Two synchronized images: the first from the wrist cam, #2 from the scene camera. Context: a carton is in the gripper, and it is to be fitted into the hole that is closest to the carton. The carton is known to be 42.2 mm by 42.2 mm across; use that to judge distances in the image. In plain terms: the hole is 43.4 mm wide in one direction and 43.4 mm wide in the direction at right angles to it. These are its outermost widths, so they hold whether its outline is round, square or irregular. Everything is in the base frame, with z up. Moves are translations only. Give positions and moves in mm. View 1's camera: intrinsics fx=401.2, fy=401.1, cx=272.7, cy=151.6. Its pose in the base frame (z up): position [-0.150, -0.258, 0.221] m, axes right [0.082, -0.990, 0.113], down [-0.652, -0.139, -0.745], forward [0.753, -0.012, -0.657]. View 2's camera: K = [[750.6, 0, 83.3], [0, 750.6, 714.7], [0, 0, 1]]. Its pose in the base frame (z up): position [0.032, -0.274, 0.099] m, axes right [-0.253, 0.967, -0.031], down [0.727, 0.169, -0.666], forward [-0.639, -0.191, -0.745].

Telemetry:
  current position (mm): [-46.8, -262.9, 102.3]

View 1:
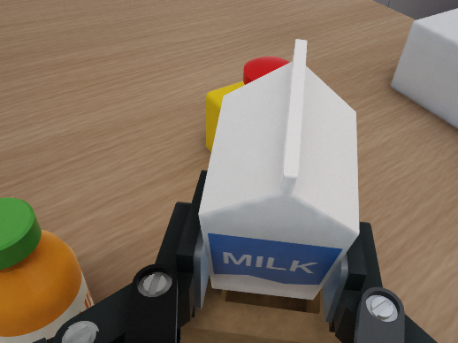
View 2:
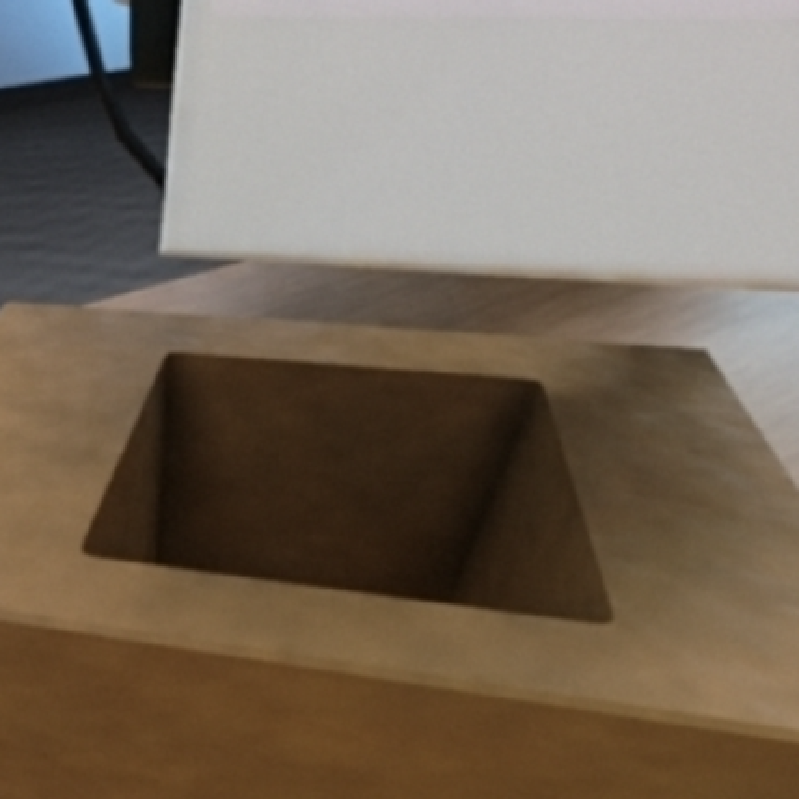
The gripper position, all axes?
[-46.8, -262.9, 102.3]

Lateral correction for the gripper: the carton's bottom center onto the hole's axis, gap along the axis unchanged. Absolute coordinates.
[-44.3, -267.4, 102.3]
